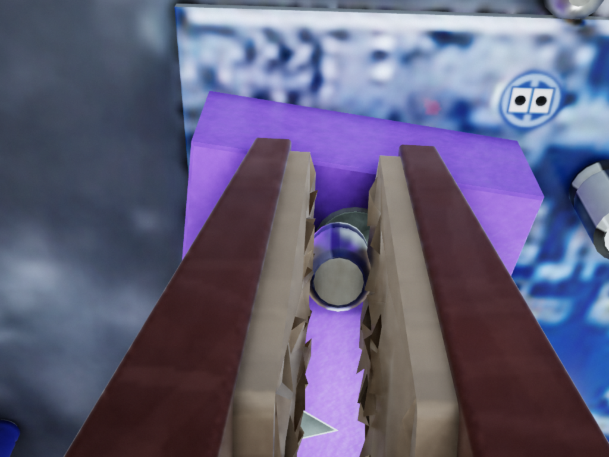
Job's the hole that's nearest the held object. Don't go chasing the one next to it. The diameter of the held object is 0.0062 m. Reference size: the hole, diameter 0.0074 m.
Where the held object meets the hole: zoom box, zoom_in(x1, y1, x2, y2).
zoom_in(230, 130, 450, 350)
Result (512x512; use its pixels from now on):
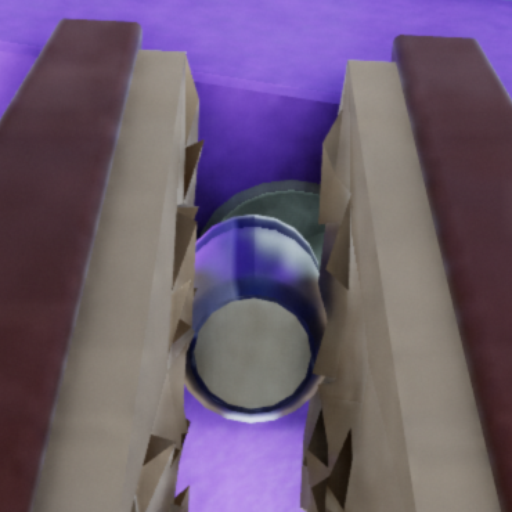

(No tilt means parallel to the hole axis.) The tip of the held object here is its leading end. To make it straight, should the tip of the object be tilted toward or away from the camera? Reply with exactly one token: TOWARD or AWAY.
TOWARD

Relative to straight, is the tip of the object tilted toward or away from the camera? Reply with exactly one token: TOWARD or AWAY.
AWAY

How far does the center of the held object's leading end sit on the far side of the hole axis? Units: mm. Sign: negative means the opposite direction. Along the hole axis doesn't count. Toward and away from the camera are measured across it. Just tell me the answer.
0

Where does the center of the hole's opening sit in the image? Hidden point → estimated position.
(288, 256)

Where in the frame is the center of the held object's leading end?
(251, 277)

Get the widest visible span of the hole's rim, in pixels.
159

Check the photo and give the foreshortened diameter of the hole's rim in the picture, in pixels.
128

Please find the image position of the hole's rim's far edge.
(289, 320)

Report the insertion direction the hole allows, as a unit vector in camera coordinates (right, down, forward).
[0.03, -0.56, 0.83]

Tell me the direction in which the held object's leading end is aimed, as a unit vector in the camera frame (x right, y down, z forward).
[0.05, -0.25, 0.97]

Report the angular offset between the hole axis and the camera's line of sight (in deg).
35

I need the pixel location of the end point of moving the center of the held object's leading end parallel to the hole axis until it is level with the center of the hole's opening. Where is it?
(251, 261)
